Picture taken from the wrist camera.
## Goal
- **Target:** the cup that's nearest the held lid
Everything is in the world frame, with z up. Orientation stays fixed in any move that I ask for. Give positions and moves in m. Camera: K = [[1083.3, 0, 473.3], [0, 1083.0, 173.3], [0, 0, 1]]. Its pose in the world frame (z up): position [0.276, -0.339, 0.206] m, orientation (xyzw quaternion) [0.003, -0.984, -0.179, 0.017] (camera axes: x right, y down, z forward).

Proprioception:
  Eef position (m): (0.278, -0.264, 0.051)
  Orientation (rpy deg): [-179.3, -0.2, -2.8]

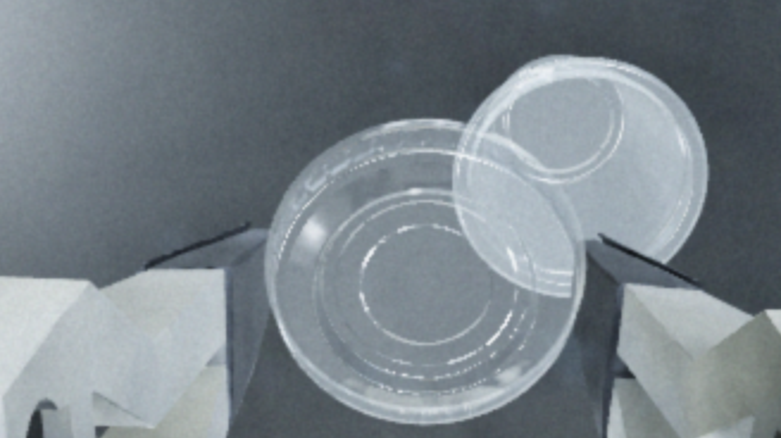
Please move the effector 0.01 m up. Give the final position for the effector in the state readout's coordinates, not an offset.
(0.278, -0.264, 0.061)
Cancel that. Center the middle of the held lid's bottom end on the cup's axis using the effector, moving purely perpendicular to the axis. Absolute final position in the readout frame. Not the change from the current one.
(0.252, -0.267, 0.051)
